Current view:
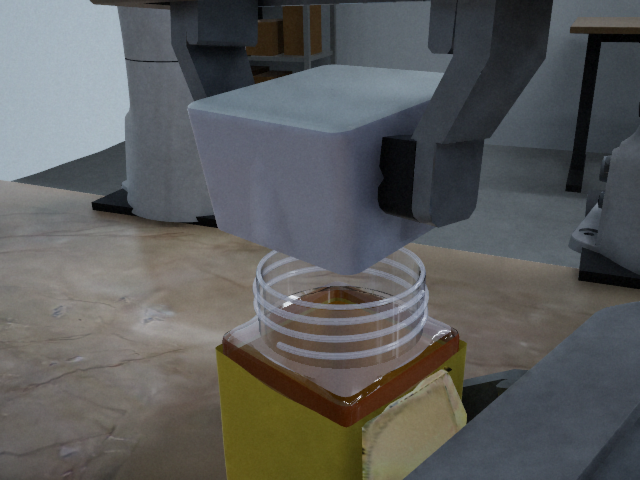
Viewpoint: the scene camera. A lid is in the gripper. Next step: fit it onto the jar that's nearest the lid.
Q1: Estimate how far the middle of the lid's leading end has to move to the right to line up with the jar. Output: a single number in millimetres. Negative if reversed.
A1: -1

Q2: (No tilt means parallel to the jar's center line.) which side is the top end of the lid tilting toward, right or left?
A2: left

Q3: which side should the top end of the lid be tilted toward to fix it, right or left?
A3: right

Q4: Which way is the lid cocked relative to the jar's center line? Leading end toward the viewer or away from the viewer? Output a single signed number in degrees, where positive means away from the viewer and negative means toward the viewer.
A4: 3

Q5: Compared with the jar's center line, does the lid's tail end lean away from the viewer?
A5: No
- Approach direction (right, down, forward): [0.02, 0.92, 0.38]
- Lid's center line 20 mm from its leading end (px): (336, 145)
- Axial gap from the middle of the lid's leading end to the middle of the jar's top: 15 mm
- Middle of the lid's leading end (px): (342, 215)
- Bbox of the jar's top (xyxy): [256, 234, 425, 306]
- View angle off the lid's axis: 67 deg
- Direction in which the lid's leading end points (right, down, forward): [0.09, 0.90, 0.42]
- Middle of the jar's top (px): (340, 266)
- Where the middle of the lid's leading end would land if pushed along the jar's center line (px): (342, 266)
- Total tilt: 5 deg
